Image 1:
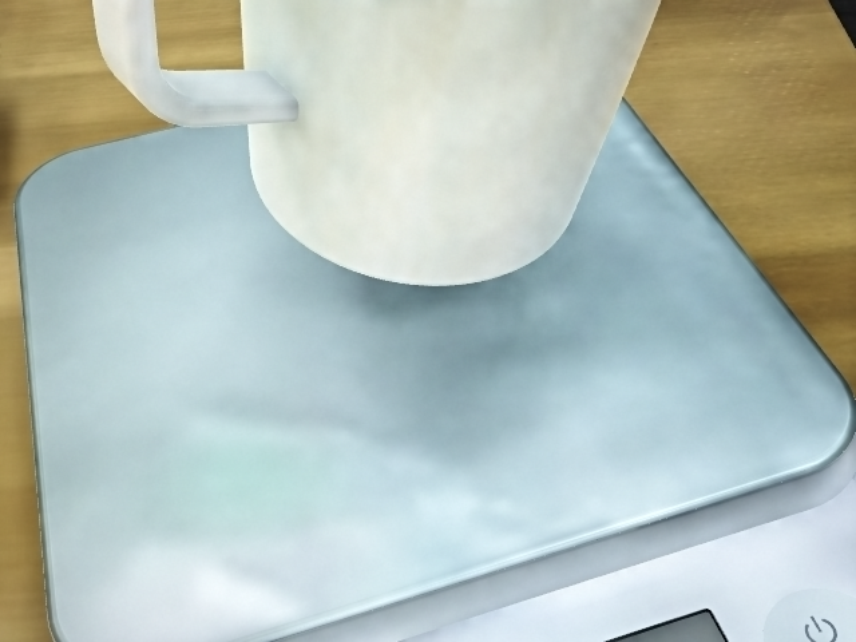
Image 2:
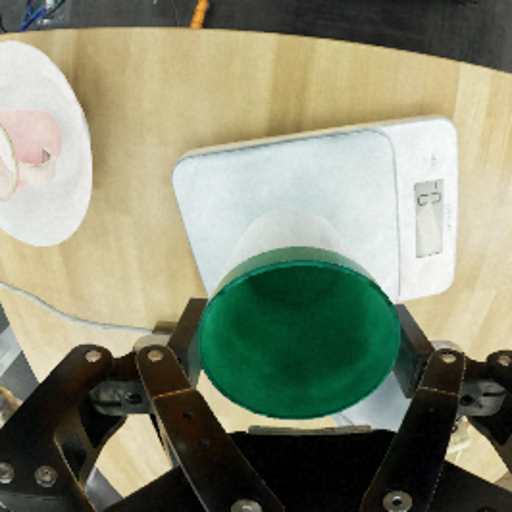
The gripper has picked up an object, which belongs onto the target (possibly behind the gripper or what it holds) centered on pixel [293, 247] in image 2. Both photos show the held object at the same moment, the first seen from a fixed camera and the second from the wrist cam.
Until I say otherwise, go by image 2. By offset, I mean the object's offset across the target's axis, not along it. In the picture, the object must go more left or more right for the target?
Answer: More right
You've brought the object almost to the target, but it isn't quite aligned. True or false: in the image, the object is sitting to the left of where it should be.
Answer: True
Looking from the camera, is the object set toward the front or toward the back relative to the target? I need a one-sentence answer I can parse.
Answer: It is set toward the front.
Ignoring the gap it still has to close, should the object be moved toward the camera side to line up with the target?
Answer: No
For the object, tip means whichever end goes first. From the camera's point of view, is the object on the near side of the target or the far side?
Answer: The near side.
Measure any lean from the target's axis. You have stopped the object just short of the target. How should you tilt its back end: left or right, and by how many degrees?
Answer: Left, 3°
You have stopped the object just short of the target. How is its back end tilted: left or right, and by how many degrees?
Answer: Right, 3°
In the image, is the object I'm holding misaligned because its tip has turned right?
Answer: No
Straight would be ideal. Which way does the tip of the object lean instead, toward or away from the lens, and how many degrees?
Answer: Away from the lens, 11°
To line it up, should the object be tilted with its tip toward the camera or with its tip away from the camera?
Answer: Tilt it 11° with its tip toward the camera.
